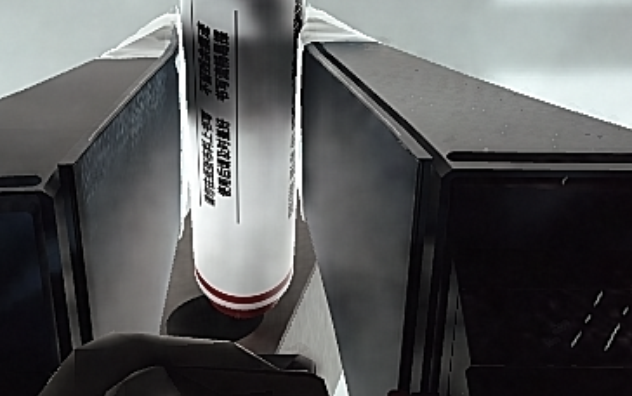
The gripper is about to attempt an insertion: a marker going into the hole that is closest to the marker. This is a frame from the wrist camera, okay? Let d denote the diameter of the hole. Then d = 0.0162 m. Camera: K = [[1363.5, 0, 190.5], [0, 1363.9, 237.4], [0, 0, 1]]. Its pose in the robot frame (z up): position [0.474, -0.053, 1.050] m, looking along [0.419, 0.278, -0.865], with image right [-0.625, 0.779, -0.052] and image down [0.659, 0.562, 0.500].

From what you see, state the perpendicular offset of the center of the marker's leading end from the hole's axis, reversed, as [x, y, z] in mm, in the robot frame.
[4.0, -3.5, 1.7]
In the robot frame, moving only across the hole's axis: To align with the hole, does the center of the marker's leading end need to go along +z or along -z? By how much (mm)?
+z, 1.7 mm
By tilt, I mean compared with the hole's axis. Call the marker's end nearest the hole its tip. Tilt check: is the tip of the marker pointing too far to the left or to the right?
left
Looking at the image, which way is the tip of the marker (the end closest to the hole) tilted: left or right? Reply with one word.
left
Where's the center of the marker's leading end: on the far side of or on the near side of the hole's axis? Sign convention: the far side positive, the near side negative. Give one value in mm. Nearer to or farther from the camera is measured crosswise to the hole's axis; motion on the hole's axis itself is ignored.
1.0
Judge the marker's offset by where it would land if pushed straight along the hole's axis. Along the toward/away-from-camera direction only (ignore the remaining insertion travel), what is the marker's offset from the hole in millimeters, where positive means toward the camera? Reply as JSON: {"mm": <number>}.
{"mm": -1.0}
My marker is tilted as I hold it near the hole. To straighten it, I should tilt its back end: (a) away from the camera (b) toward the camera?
a
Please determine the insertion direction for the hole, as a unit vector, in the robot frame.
[0.66, 0.76, 0.00]
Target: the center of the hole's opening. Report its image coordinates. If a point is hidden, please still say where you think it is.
[214, 318]
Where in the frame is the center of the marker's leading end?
[243, 288]
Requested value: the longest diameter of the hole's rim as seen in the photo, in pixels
100 px
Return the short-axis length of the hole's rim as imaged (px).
54 px
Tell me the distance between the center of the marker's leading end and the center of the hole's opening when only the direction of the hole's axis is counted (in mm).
4.1 mm
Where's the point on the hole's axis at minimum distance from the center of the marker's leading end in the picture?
[210, 297]
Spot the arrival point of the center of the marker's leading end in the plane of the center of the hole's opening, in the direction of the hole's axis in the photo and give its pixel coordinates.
[247, 309]
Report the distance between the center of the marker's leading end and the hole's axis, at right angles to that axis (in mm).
5.6 mm
